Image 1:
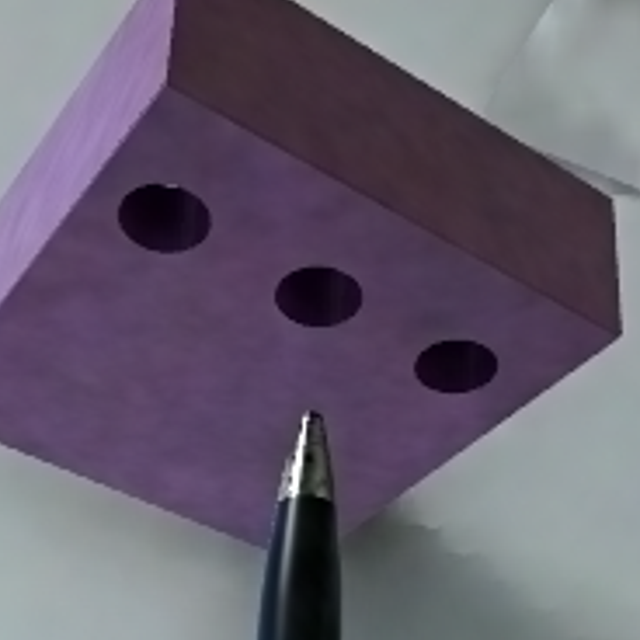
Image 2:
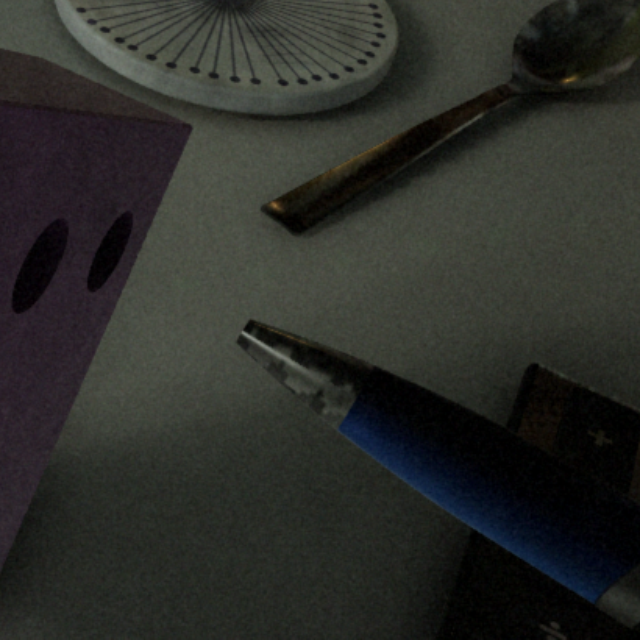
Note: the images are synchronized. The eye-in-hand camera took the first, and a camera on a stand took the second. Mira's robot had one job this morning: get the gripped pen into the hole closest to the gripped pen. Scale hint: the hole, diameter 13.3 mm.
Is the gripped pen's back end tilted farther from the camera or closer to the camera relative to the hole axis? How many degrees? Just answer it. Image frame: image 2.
4 deg farther

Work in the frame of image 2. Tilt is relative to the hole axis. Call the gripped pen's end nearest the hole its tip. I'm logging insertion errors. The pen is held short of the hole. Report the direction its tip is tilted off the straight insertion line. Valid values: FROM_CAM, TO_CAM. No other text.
TO_CAM

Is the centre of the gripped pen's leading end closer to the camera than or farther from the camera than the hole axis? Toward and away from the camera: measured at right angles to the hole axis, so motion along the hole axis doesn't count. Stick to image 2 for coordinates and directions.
Closer

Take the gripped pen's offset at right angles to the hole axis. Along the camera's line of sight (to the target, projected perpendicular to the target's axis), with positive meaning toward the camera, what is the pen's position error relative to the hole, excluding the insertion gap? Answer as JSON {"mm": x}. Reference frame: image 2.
{"mm": 4.7}

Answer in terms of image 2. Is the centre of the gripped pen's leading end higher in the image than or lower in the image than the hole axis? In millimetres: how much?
4.1 mm higher

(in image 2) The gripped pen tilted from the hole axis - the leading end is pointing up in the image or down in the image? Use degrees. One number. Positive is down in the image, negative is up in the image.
-4
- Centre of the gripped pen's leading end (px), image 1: x=311, y=417
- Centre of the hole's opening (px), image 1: x=318, y=297
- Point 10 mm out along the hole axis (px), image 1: x=316, y=350
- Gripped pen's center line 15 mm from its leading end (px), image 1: x=306, y=513
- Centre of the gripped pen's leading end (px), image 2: x=243, y=331
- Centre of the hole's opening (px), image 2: x=40, y=266
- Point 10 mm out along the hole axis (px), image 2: x=109, y=301
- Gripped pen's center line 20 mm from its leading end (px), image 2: x=400, y=424
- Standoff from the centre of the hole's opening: 27.0 mm
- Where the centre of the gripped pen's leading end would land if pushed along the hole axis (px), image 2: x=45, y=231
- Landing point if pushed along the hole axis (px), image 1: x=318, y=268

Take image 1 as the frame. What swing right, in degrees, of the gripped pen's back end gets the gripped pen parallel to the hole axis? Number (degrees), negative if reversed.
0
